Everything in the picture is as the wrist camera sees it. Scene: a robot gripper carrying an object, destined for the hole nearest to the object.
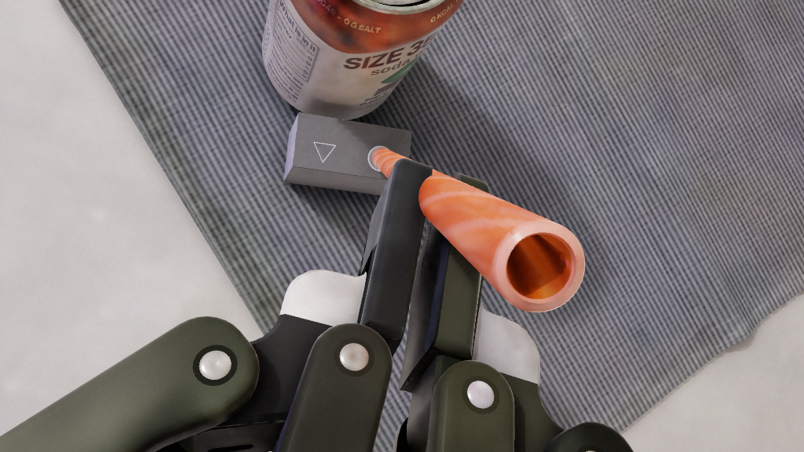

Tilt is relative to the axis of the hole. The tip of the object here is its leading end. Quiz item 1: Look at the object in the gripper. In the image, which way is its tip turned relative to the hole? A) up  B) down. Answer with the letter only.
A

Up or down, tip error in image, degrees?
Up 14°

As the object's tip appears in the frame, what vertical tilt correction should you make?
Tip tilted down

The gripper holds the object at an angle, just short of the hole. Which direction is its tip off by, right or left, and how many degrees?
Right, 9 degrees

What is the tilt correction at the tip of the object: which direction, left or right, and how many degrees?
Left, 9°
